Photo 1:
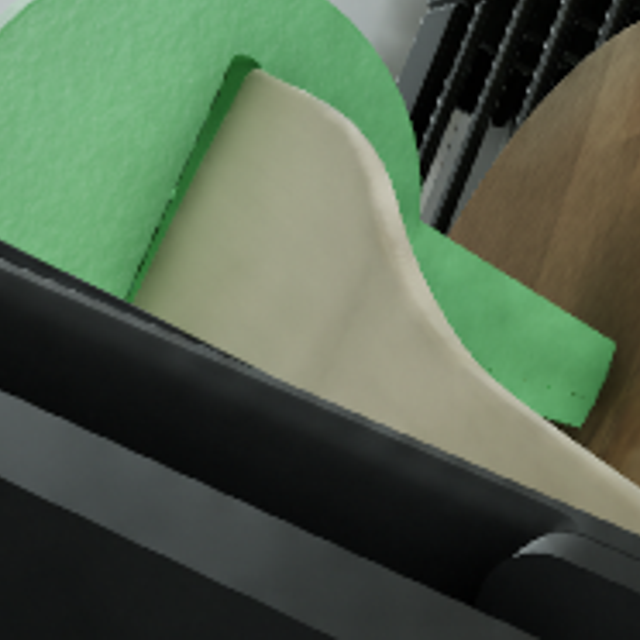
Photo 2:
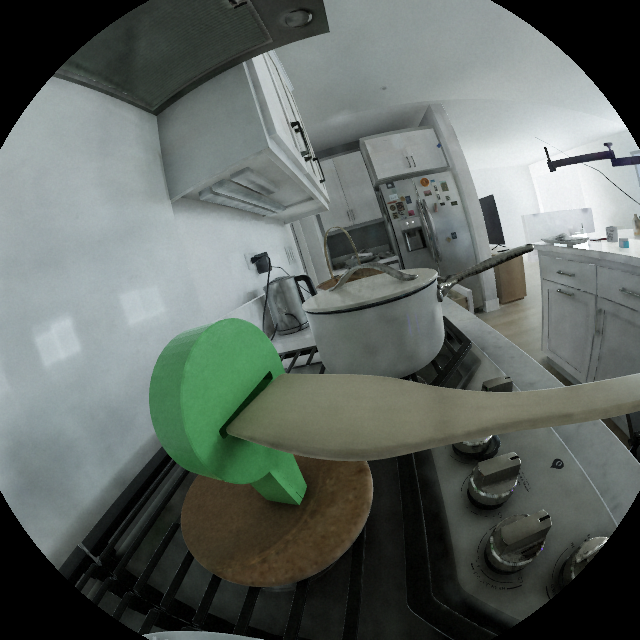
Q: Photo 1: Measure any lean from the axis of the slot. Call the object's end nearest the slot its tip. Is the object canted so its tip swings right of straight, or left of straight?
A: Left

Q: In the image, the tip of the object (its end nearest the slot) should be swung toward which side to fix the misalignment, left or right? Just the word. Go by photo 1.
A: right

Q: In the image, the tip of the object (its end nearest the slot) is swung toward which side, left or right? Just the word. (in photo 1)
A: left

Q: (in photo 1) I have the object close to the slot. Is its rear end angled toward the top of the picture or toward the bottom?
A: Bottom
